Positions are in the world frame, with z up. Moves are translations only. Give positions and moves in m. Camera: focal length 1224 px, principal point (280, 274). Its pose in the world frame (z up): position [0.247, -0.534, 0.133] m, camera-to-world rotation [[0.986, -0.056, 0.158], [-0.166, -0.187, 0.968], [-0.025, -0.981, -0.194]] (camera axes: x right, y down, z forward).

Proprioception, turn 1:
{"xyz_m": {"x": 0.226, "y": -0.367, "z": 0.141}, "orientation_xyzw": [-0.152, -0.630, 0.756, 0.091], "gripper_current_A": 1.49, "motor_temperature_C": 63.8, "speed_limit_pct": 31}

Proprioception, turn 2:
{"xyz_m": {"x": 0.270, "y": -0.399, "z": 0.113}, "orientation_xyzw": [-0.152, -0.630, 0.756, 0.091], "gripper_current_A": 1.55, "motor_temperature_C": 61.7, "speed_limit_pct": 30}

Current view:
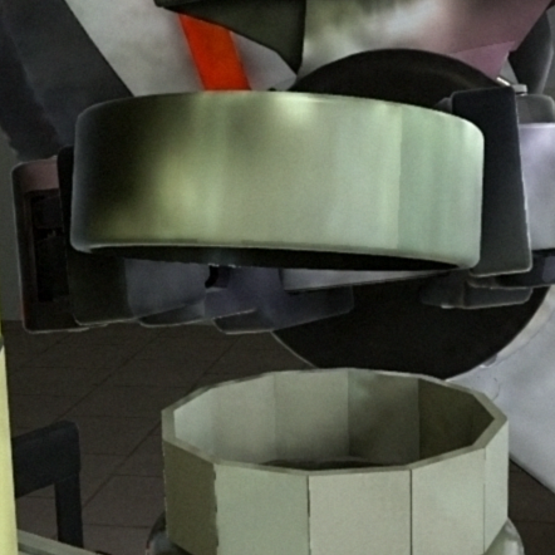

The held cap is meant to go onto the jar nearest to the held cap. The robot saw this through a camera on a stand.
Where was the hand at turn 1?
{"x": 0.226, "y": -0.367, "z": 0.141}

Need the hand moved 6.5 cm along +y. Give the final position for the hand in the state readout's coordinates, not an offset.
{"x": 0.270, "y": -0.334, "z": 0.113}

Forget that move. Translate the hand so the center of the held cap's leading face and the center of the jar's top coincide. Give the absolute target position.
{"x": 0.276, "y": -0.400, "z": 0.095}
